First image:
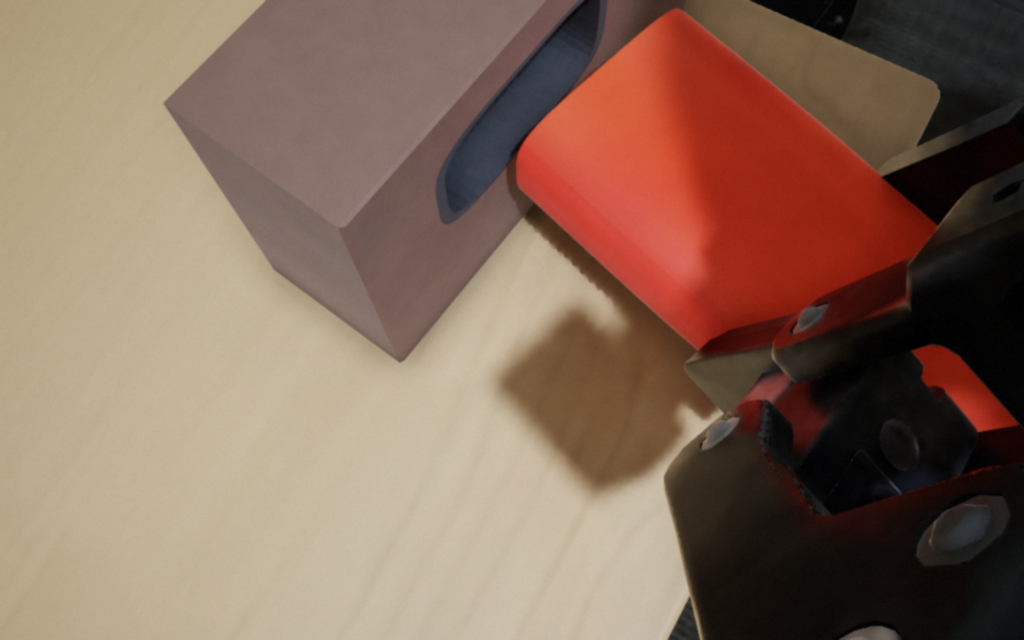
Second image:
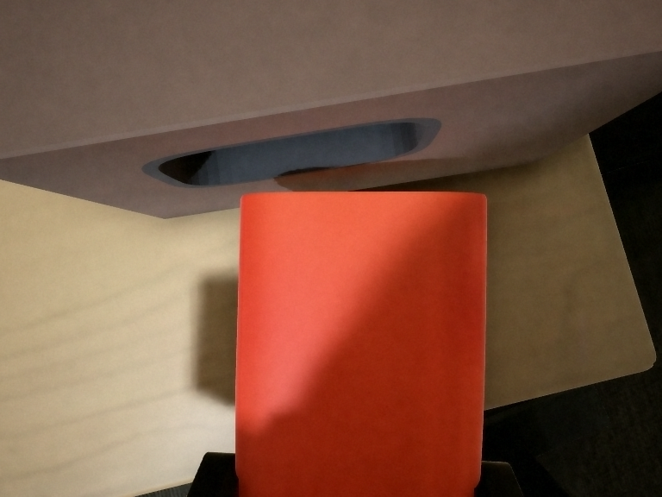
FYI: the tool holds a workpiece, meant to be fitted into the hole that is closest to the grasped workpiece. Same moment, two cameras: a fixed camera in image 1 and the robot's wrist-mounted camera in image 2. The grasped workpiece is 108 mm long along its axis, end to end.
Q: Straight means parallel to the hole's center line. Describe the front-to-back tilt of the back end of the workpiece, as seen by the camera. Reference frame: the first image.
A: Leaning toward the camera

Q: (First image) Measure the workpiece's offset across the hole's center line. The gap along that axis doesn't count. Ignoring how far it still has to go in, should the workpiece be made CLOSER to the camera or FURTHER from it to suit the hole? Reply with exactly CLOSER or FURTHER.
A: CLOSER

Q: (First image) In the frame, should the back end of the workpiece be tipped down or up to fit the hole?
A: up

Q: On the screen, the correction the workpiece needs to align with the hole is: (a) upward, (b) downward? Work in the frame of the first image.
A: (b) downward
